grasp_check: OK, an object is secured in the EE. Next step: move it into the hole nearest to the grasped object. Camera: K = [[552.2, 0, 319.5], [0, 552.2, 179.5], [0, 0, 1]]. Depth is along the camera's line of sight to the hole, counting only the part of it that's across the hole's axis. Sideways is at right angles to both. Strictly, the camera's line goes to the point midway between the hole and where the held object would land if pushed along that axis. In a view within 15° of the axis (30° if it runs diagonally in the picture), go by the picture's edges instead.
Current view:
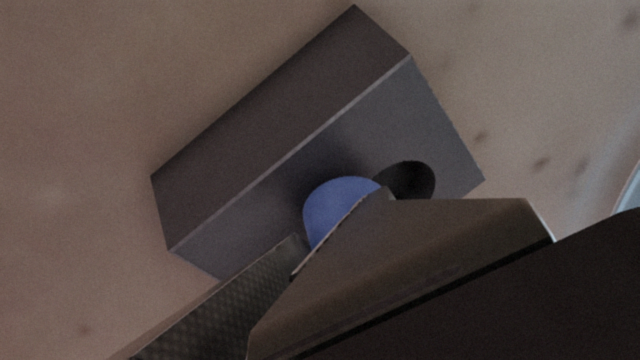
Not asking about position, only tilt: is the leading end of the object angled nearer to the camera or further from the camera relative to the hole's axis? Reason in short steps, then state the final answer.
Leading end at [346, 210]
10 mm back along its center line: [353, 241]
If it were straight, that would be at [365, 240]
The difference has a component of 4.8 px nearer to the camera
At about 3.02 px/mm, that's 4.8 / 3.02 = 1.6 mm
Its tail end leans asin(1.6 / 10) = 9° that way, so its leading end points further from the camera
Final answer: further
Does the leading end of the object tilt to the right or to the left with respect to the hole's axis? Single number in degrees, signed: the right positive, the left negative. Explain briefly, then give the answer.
Leading end at [346, 210]
10 mm back along its center line: [353, 241]
If it were straight, that would be at [365, 240]
The difference has a component of 10.3 px to the left
At about 4.76 px/mm, that's 10.3 / 4.76 = 2.2 mm
Its tail end leans asin(2.2 / 10) = 13° that way, so its leading end points to the right
Final answer: 13
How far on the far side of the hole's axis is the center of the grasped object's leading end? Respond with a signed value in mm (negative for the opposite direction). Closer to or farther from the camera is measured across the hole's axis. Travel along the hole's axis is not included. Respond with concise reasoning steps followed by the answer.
Leading end at [346, 210], hole at [397, 196]
Gap along the axis ≈ 4.7 mm
Pushed straight in, it lands at [338, 197]
Its miss has a component of 31.9 px nearer to the camera
Scale that way ≈ 2.84 px/mm
Offset = 31.9 / 2.84 = 11.2 mm
Final answer: -11.2
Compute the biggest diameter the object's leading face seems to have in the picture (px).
89
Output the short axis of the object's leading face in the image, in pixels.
67
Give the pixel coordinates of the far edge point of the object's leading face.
[365, 238]
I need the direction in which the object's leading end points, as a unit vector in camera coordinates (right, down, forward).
[-0.10, -0.60, 0.79]
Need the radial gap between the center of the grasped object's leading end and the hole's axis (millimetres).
16.1
